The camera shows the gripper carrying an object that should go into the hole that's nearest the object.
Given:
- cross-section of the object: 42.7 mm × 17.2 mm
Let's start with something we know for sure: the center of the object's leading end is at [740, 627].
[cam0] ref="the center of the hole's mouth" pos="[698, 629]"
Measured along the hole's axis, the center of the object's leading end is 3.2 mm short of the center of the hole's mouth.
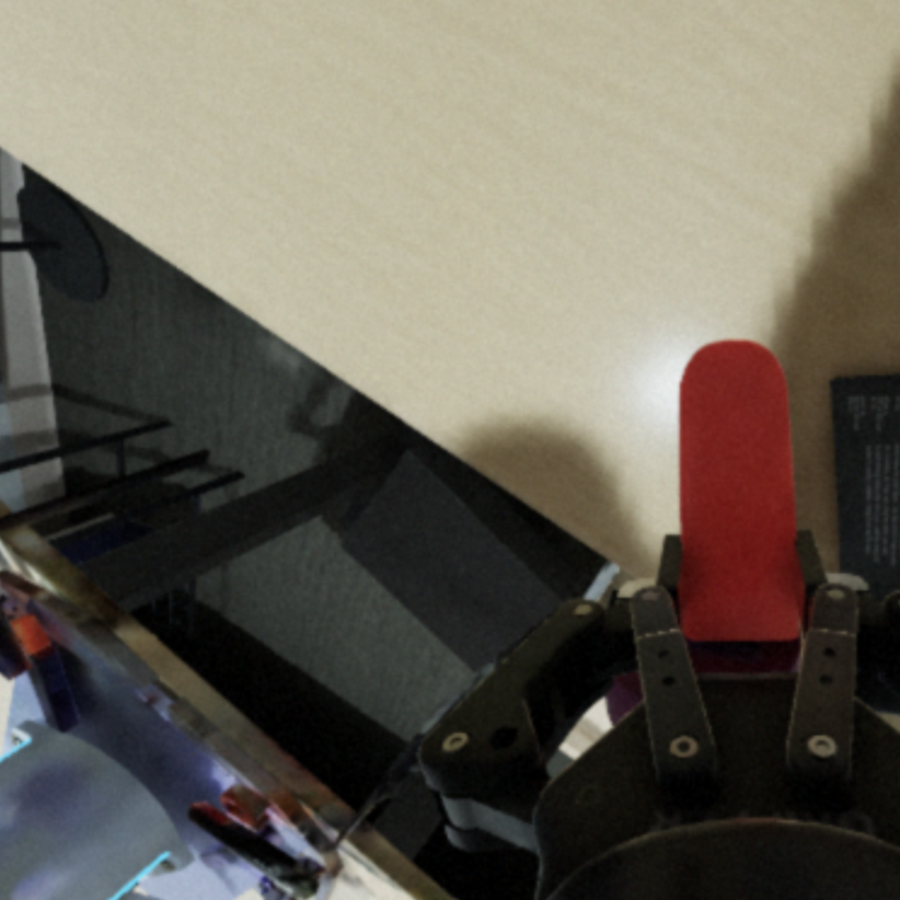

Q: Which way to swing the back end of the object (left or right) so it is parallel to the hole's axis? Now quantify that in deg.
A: 1° right

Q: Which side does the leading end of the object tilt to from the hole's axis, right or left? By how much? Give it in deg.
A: 1° right

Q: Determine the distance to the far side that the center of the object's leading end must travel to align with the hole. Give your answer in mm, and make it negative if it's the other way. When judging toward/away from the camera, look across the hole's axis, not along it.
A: 3.4

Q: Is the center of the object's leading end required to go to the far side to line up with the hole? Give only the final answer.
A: yes

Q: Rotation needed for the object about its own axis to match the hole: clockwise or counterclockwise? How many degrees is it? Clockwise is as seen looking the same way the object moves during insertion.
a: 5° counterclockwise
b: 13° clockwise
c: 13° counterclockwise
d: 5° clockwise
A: b

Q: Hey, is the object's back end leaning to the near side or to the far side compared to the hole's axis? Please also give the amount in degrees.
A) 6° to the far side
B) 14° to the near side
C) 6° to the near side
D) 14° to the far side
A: A

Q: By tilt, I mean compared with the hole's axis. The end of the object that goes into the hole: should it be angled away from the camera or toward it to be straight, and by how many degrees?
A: Away from the camera, 6°
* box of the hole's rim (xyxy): [636, 605, 761, 656]
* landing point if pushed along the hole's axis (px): [740, 634]
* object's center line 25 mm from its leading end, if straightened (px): [741, 572]
